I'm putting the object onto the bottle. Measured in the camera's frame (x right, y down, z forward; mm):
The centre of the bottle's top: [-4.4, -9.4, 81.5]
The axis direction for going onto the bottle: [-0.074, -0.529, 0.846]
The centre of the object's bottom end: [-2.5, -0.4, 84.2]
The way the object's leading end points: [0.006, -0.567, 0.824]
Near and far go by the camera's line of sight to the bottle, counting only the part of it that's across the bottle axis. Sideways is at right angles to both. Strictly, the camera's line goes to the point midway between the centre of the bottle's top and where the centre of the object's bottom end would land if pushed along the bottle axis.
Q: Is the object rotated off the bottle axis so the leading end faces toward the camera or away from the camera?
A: Toward
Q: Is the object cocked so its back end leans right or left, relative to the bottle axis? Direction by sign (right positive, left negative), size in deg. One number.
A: -5
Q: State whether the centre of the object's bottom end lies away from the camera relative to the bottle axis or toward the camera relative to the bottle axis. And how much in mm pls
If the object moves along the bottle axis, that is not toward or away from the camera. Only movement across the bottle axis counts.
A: 9.1 mm away
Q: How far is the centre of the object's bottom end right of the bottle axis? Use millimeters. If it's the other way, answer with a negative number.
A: +1.2
